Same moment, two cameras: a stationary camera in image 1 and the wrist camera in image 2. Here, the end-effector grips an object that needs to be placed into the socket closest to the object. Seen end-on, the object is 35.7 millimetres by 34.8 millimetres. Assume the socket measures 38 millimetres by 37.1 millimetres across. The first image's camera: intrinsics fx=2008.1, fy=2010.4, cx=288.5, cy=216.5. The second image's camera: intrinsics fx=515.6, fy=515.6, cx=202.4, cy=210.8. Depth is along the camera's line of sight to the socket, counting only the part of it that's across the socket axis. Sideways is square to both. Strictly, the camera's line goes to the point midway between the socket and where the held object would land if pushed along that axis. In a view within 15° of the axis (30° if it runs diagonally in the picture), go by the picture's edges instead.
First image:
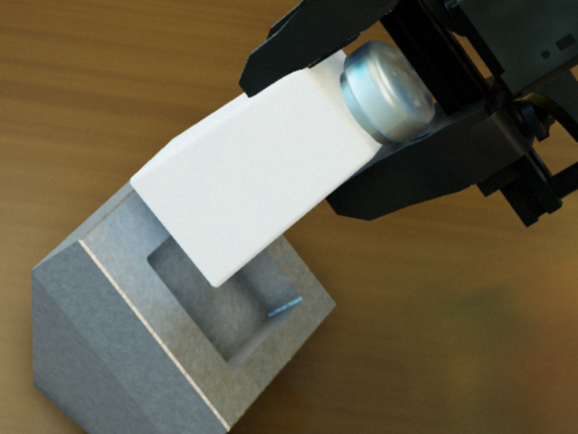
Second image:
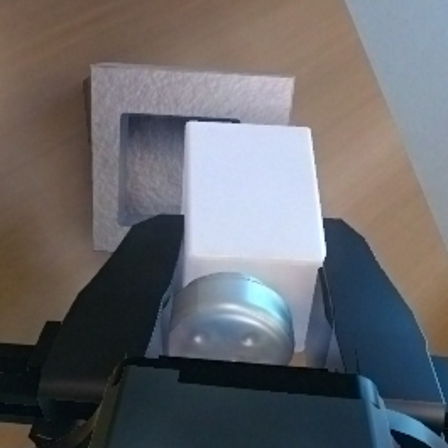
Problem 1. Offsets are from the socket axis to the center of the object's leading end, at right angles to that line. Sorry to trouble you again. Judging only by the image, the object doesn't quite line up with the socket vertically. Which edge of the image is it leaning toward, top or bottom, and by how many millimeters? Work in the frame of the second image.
Top, 2 mm
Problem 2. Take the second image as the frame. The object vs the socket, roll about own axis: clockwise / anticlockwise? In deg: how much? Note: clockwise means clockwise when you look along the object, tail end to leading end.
0°
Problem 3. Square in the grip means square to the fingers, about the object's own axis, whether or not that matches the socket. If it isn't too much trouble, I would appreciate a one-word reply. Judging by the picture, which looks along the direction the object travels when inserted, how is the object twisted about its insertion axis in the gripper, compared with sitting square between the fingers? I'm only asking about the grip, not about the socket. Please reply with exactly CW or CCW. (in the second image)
CW
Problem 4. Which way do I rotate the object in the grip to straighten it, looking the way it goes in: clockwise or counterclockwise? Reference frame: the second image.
counterclockwise
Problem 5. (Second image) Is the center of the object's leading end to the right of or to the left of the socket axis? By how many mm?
20 mm right
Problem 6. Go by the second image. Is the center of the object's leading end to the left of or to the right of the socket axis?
right
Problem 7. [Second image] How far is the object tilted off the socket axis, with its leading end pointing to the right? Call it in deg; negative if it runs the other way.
0
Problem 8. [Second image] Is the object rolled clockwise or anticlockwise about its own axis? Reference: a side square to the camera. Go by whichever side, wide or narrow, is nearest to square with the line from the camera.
clockwise
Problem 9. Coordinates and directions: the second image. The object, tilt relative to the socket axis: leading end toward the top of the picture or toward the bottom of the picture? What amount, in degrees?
18° up
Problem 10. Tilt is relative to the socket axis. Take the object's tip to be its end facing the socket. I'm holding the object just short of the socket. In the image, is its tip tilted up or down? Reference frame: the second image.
Up
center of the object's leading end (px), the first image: (191, 213)
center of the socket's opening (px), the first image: (226, 279)
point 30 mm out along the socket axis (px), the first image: (301, 237)
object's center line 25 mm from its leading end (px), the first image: (264, 161)
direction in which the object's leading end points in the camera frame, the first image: [-0.75, 0.52, 0.41]
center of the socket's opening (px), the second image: (176, 174)
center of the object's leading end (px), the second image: (241, 175)
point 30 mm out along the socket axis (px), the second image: (165, 201)
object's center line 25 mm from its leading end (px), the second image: (243, 226)
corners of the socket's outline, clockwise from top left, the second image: (117, 111), (240, 119), (232, 233), (117, 225)
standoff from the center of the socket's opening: 8 mm
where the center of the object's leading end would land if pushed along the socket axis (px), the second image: (241, 169)
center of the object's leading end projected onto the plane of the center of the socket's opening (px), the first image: (173, 224)
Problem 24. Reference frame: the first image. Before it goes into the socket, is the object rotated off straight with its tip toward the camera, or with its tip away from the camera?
It's rotated with its tip toward the camera.
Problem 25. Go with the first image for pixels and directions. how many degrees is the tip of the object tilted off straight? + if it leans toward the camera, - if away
+17°
